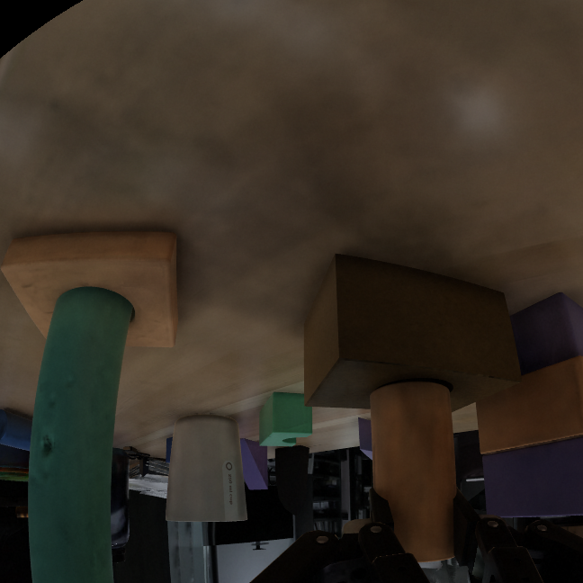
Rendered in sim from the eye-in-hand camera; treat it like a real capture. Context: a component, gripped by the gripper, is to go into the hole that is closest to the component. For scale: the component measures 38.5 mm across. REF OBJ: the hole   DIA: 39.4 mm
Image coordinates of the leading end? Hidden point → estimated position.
(409, 393)
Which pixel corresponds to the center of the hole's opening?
(413, 391)
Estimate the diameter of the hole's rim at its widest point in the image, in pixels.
80
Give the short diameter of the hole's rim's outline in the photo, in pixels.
24
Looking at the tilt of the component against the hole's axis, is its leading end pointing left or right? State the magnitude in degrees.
1 degree right
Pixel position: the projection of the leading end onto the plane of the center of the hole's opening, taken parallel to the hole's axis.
(409, 390)
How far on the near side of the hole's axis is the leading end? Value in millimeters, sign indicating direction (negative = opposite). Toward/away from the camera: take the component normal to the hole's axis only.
1.9
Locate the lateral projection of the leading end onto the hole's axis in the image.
(413, 394)
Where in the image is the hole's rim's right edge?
(453, 388)
